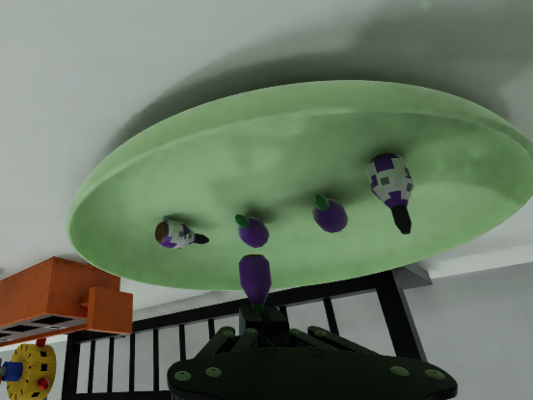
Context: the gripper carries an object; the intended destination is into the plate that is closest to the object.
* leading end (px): [253, 256]
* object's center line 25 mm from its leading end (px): [258, 308]
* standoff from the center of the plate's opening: 0.18 cm
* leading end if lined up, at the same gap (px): [275, 245]
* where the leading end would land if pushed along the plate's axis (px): [252, 252]
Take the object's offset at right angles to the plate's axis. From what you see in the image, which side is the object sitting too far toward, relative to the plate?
The left
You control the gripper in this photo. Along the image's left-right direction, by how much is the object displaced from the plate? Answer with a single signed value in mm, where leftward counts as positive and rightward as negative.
+11.3 mm
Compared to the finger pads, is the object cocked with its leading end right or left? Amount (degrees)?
0°
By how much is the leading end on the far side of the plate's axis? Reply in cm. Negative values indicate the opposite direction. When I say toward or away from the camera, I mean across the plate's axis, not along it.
1.24
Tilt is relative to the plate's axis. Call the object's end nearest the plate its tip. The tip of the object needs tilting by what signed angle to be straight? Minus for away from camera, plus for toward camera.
-7°
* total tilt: 8°
